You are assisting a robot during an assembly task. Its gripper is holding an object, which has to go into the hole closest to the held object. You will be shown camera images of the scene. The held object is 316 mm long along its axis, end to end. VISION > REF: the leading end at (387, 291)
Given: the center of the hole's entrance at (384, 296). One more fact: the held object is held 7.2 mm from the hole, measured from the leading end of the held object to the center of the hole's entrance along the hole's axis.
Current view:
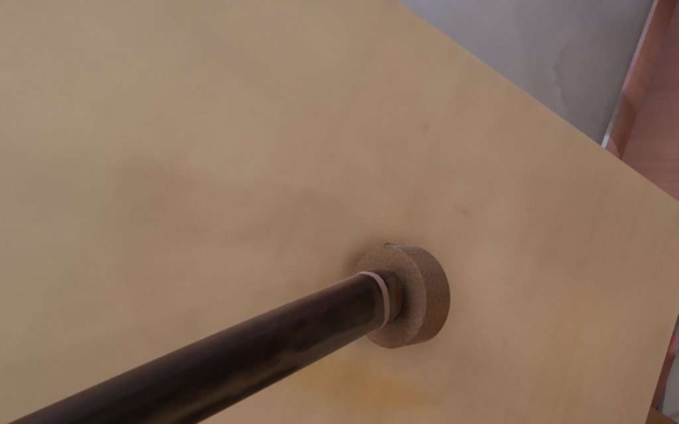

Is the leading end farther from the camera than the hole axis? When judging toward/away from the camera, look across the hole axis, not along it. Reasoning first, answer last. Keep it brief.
Leading end at (387, 291), hole at (384, 296)
Gap along the axis ≈ 7.2 mm
Pushed straight in, it lands at (395, 291)
Its miss has a component of 10.8 px closer to the camera
Scale that way ≈ 1.25 px/mm
Offset = 10.8 / 1.25 = 8.6 mm
So: no

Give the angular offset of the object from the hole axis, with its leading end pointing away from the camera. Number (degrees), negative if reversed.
4

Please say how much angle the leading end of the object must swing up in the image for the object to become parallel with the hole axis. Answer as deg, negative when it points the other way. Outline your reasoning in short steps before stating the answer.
Leading end at (387, 291)
50 mm back along its center line: (329, 319)
If it were straight, that would be at (321, 297)
The difference has a component of 22.2 px down in the image
At about 1.99 px/mm, that's 22.2 / 1.99 = 11.2 mm
Its back end leans asin(11.2 / 50) = 13° that way, so its leading end points up in the image
So: -13
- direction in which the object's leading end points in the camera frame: [0.65, -0.16, 0.74]
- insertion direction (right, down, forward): [0.74, 0.05, 0.67]
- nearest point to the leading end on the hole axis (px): (376, 297)
